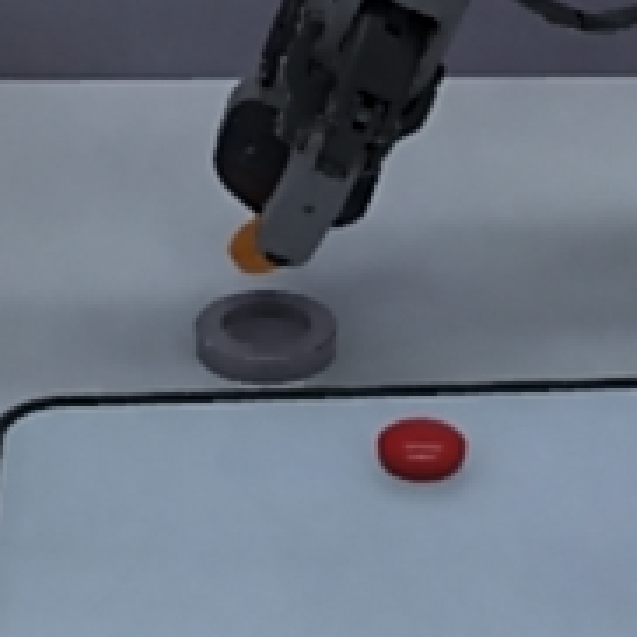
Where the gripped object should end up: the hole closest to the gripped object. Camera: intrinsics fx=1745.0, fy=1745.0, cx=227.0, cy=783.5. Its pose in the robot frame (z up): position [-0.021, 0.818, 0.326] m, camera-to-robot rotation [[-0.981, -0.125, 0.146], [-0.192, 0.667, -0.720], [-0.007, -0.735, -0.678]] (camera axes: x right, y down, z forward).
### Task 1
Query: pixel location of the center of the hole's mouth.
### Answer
x=266, y=323

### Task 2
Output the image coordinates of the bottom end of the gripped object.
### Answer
x=273, y=251

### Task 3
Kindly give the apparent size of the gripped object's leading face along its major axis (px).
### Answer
82

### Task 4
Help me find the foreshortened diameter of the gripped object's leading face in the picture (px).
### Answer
36

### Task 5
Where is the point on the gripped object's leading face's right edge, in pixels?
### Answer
x=311, y=238

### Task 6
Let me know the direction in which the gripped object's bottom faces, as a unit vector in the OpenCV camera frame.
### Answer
[0.36, 0.68, 0.64]

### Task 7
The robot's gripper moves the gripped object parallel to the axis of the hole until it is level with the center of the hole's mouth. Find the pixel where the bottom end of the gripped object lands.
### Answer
x=272, y=323

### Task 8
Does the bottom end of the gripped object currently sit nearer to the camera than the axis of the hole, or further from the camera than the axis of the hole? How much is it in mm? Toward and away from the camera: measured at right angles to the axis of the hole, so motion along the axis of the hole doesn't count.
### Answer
Can't tell exactly from this view: somewhere between 6.0 mm nearer and 6.0 mm further. A closer look or another angle would help.

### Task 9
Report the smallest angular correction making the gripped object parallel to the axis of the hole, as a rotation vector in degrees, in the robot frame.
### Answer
[5, -20, 0]

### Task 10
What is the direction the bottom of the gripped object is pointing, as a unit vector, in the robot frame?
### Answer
[-0.34, -0.08, -0.94]

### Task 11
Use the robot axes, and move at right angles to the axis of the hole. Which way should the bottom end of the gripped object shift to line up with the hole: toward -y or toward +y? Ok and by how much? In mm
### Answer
Unclear from this view: probably between 2.0 mm -y and 9.0 mm +y. I'd look again from closer, or from another side.

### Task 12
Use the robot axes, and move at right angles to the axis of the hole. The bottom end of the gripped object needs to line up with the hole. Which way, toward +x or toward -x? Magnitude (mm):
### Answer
2.3 mm +x

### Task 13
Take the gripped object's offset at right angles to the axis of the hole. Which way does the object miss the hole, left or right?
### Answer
right

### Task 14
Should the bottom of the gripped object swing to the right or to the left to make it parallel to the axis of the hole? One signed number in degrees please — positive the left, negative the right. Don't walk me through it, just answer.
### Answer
21

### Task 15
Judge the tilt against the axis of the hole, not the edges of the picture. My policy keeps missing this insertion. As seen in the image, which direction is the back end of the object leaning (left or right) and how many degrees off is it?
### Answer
Left, 21 degrees
